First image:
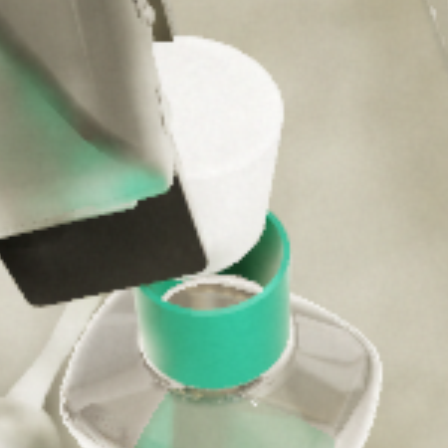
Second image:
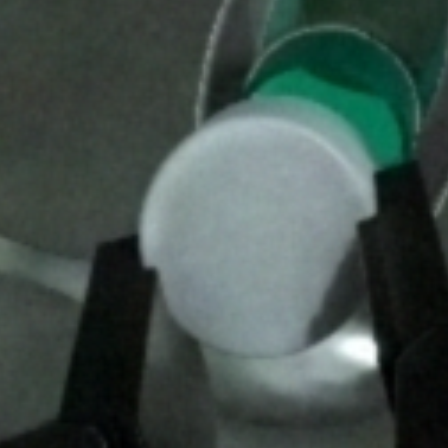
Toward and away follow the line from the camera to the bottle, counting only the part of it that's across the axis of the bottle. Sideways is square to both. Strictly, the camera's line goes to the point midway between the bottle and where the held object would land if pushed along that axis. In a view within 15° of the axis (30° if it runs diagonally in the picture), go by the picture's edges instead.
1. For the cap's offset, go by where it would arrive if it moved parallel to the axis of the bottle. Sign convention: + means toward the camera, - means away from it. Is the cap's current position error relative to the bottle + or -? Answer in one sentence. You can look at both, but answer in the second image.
The error is -.
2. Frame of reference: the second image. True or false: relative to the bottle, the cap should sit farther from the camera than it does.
False
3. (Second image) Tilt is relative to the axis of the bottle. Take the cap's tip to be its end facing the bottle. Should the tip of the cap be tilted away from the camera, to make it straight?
No
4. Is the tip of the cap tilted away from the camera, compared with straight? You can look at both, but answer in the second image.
Yes
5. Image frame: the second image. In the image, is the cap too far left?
Yes
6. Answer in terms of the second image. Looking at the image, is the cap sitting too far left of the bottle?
Yes
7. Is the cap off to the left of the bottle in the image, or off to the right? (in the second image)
It's off to the left.
